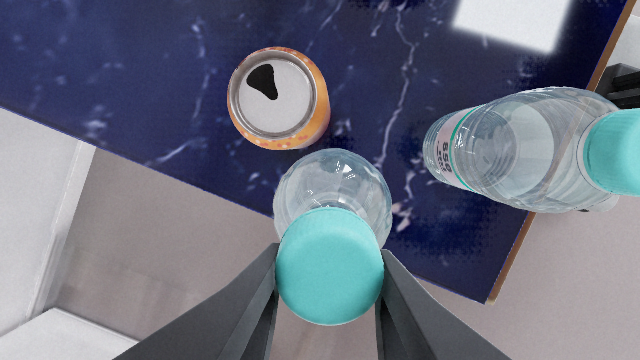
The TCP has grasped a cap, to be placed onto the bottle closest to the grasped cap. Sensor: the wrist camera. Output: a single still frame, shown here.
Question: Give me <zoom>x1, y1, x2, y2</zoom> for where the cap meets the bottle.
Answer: <zoom>170, 150, 380, 360</zoom>
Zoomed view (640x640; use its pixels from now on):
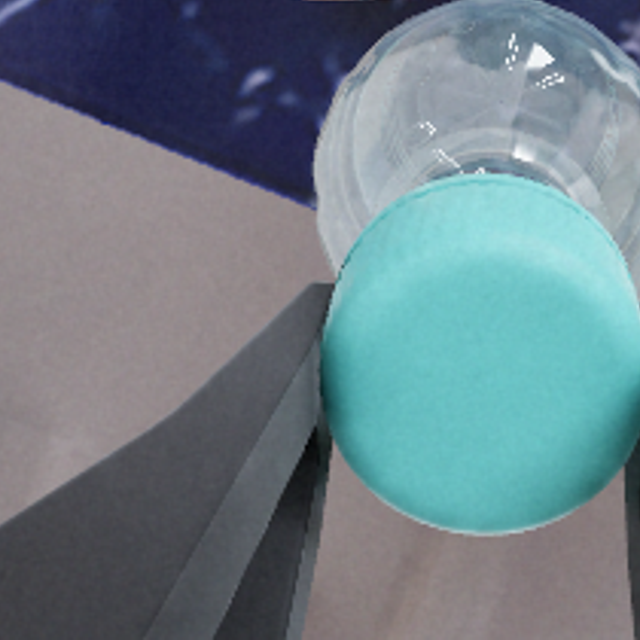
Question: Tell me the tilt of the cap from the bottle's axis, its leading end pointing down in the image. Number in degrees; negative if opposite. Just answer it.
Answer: -7
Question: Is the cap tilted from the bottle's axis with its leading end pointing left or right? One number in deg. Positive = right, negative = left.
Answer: -2
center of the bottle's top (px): [489, 250]
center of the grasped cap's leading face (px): [483, 317]
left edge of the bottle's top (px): [366, 249]
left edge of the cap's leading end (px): [332, 317]
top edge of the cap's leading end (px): [484, 171]
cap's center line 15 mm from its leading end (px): [485, 384]
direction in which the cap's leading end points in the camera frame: [0.02, -0.20, 0.98]
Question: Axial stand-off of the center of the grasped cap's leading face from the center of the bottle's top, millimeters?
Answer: Hard to tell when looking along the axis: roughly 20 to 35 mm. A side view would help.
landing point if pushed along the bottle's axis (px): [489, 250]
